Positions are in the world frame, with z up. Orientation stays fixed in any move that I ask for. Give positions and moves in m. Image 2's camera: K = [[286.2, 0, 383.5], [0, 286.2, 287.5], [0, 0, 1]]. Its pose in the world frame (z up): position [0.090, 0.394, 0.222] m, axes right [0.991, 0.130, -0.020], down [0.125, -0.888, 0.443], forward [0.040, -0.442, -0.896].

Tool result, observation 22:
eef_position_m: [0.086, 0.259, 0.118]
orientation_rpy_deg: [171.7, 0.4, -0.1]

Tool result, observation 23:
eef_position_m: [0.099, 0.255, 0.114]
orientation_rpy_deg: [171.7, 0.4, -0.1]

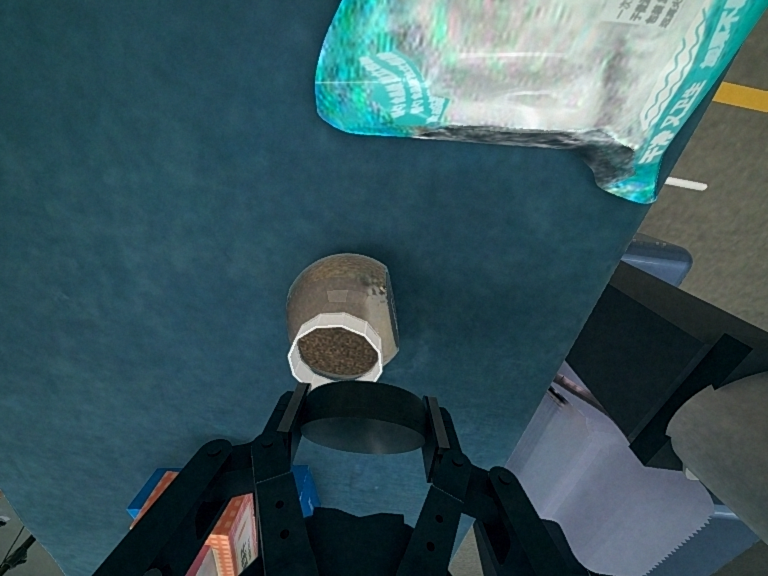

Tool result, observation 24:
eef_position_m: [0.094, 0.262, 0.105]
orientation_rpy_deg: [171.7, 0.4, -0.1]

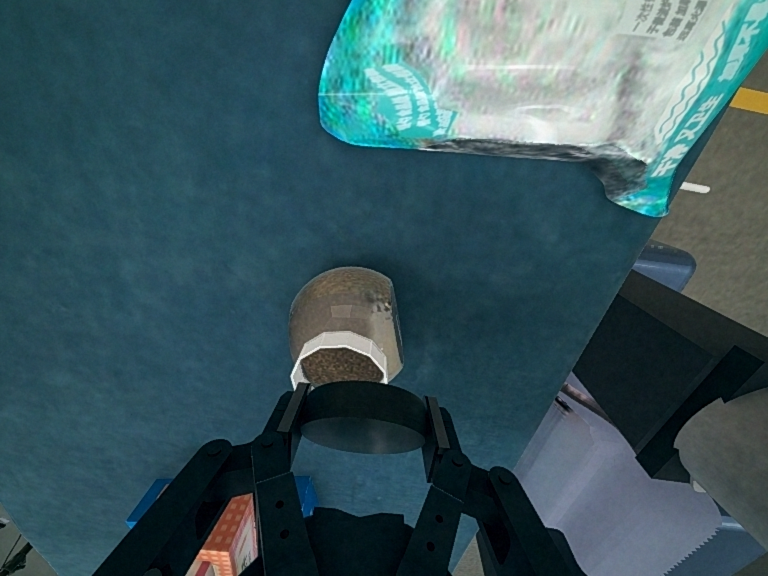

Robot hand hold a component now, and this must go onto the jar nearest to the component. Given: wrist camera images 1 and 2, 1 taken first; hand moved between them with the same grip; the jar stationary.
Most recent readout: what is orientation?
[171.7, 0.4, -0.1]
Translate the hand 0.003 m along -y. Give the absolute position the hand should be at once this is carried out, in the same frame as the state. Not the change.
[0.094, 0.259, 0.105]
